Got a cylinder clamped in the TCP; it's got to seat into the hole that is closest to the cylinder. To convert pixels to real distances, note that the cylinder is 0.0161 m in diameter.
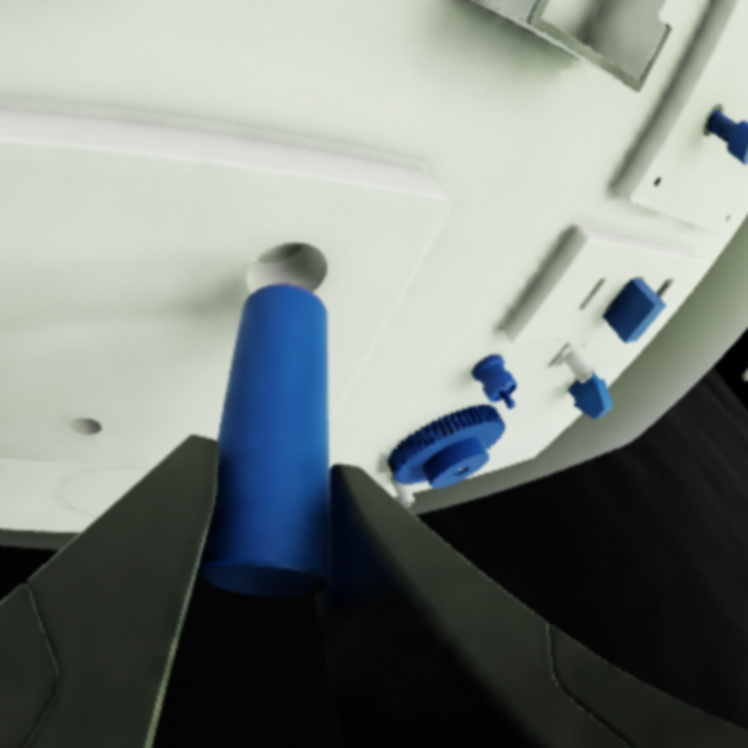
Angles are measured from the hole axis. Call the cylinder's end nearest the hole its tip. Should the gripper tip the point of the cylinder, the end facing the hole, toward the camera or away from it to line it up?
Toward the camera
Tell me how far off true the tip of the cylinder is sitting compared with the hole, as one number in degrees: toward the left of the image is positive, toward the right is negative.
-16°
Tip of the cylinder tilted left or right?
Right
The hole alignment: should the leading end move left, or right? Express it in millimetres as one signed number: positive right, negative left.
3.0
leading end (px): [285, 316]
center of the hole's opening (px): [287, 275]
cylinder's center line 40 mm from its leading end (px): [267, 519]
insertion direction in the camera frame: [-0.33, -0.63, 0.70]
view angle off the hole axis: 45°
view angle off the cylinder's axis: 42°
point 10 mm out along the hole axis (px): [299, 310]
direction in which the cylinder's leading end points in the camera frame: [-0.05, -0.57, 0.82]
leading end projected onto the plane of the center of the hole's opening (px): [272, 275]
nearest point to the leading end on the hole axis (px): [301, 315]
